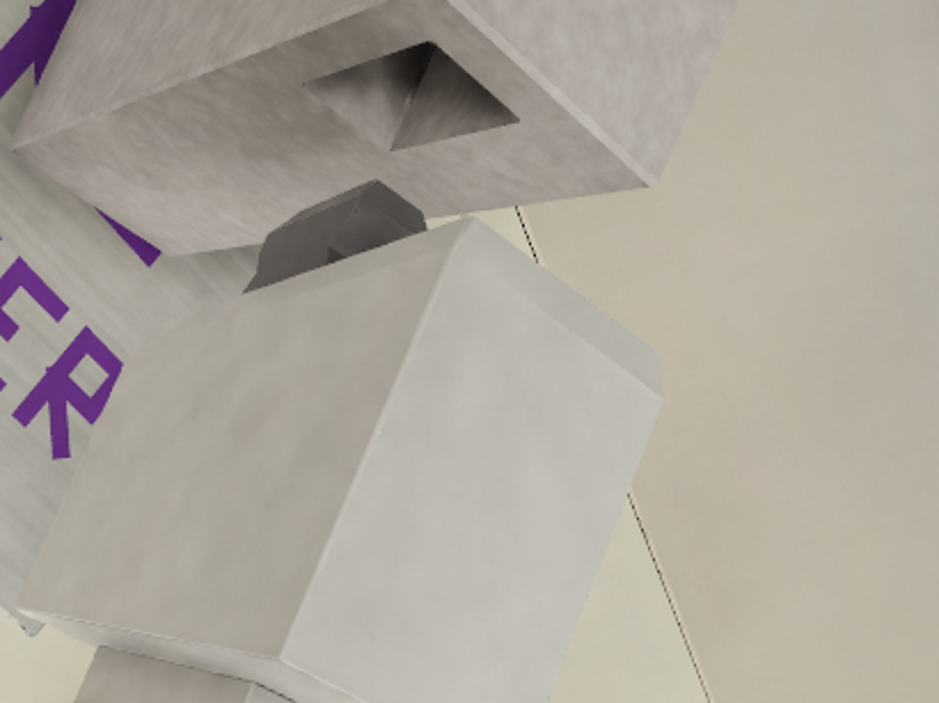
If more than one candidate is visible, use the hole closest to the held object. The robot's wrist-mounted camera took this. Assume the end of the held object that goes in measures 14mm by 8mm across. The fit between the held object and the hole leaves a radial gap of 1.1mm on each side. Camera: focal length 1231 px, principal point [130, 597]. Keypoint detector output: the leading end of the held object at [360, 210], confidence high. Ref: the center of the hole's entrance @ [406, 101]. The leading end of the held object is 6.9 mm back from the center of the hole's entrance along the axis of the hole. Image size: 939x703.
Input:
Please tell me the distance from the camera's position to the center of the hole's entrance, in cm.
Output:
10.5 cm
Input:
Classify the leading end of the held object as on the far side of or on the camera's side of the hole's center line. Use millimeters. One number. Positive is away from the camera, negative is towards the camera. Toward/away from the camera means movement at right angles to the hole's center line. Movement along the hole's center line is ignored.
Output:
+5.8
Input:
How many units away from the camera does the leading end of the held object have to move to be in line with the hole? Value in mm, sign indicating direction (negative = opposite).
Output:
-5.8
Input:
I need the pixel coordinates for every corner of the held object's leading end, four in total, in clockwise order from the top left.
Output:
[290, 206], [376, 168], [437, 214], [347, 246]
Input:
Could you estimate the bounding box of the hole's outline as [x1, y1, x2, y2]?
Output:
[300, 39, 523, 152]
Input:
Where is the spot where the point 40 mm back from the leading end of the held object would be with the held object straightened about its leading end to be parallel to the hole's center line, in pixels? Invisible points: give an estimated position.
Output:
[158, 652]
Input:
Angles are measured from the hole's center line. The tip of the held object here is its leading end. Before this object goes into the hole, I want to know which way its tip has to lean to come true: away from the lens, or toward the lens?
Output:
Toward the lens
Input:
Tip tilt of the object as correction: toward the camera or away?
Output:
As correction, the tip should be tilted 5° toward the camera.
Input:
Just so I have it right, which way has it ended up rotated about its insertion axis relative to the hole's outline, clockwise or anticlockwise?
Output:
Anticlockwise
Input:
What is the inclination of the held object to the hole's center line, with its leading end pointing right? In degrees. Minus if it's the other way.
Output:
-1
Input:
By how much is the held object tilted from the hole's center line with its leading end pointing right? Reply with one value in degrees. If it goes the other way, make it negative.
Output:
-1
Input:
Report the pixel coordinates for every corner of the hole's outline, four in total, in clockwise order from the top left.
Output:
[300, 84], [431, 39], [523, 121], [386, 152]
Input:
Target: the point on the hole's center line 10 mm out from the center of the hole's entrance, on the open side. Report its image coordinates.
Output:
[353, 217]
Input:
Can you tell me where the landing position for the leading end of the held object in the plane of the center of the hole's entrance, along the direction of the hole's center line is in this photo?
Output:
[395, 135]
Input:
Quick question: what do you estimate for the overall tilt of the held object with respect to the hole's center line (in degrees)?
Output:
5 degrees
